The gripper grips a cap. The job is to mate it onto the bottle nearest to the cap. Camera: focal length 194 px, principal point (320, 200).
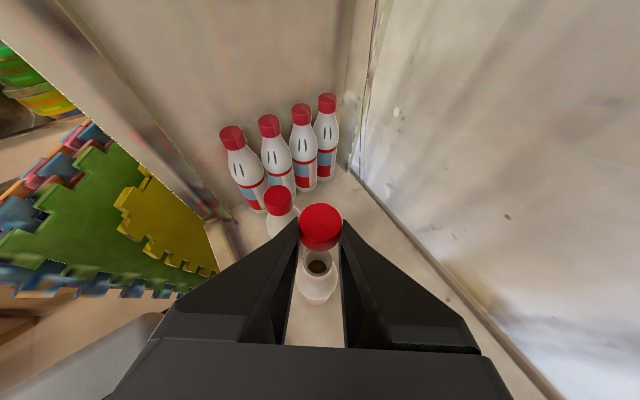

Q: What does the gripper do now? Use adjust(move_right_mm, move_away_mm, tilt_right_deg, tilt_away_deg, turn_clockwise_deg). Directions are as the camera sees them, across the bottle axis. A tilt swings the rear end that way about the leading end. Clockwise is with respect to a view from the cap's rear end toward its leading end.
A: adjust(-0.2, -9.4, 0, 1, 0)
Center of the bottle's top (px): (317, 261)
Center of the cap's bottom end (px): (319, 231)
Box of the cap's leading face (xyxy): [298, 212, 340, 251]
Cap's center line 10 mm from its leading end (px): (320, 224)
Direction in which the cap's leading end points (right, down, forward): [-0.03, 0.51, 0.86]
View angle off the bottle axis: 14°
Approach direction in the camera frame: [-0.03, 0.52, 0.85]
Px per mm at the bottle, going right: 1.4
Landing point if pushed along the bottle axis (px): (318, 248)
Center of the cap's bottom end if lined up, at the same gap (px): (318, 246)
